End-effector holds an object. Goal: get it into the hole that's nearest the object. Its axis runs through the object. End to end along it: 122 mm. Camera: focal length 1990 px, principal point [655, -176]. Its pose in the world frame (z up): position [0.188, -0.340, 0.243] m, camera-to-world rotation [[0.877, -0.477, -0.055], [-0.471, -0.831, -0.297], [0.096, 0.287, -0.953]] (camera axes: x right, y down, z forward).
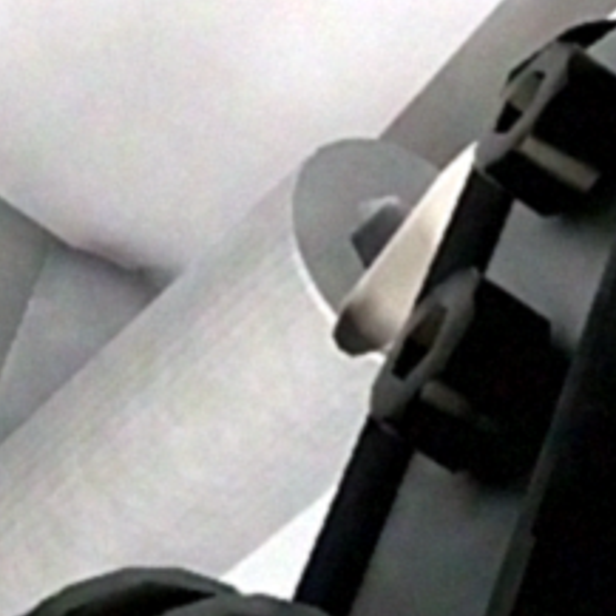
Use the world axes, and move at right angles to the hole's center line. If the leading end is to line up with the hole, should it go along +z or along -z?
-z
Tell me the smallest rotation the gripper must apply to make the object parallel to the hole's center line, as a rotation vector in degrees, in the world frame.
[0, 0, -1]
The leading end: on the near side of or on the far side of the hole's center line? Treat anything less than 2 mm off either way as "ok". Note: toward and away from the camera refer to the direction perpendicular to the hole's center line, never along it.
Near side
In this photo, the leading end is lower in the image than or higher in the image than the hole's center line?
Lower
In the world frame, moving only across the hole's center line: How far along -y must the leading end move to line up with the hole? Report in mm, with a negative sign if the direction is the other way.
1.2
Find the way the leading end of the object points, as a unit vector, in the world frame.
[-0.89, -0.35, -0.30]
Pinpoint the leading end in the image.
[349, 338]
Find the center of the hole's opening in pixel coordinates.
[404, 252]
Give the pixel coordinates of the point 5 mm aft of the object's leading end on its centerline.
[393, 299]
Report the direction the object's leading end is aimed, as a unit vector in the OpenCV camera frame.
[-0.64, 0.63, 0.44]
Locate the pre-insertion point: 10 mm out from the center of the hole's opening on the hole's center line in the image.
[490, 177]
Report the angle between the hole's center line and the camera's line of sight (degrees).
50 degrees
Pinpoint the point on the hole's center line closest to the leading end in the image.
[416, 241]
